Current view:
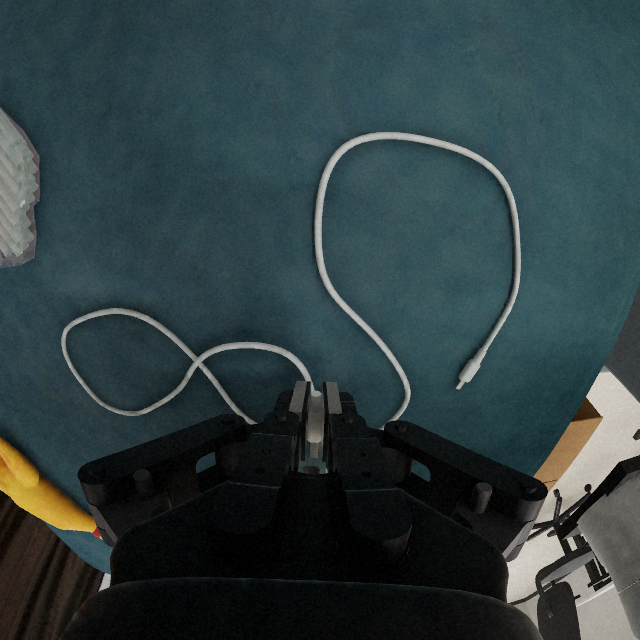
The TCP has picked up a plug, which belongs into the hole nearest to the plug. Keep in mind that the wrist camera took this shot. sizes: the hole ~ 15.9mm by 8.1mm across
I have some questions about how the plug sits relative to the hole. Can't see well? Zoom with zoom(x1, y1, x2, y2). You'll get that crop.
zoom(230, 370, 390, 530)
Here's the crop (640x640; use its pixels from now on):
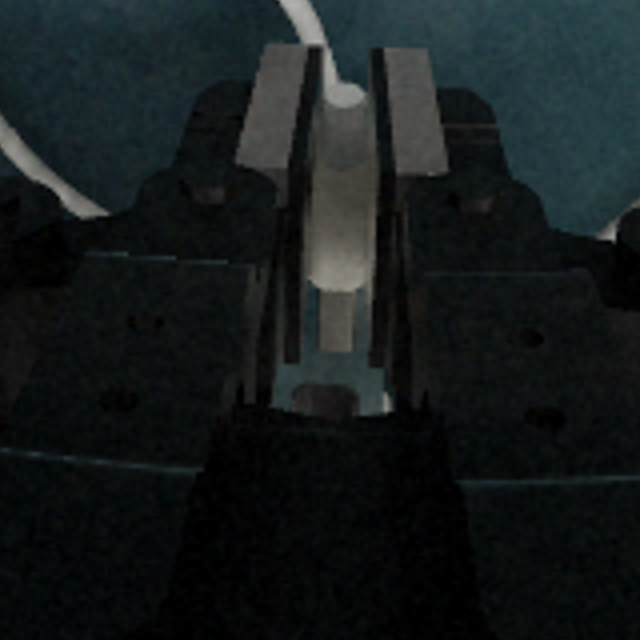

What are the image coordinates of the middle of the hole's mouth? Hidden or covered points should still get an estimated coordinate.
(324, 437)

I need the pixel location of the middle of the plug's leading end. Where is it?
(336, 313)

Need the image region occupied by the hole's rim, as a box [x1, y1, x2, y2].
[291, 387, 357, 489]

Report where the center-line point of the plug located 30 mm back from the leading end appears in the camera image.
(342, 140)

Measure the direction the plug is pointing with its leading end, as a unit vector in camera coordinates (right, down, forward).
[-0.03, 0.88, 0.48]

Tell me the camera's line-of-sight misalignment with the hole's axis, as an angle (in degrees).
34 deg

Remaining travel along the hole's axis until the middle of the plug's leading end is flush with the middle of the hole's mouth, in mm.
13.9 mm

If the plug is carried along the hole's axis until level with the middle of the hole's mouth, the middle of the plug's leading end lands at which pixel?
(326, 378)

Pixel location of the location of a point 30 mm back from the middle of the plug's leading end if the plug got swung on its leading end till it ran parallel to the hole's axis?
(362, 140)

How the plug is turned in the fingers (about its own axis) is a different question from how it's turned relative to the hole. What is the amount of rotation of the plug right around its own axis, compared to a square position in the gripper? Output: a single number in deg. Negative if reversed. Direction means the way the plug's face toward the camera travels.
0

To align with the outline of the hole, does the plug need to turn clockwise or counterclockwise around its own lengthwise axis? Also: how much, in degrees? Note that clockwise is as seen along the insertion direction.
counterclockwise, 1 deg

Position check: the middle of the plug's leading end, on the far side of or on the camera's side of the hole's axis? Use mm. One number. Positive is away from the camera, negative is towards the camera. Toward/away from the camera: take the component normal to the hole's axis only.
+9.5

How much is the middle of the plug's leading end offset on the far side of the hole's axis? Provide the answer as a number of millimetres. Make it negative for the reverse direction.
+9.5

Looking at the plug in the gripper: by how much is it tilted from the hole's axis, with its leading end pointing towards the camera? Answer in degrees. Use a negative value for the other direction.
-1

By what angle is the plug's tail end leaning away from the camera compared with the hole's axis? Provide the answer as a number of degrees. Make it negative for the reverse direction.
-1
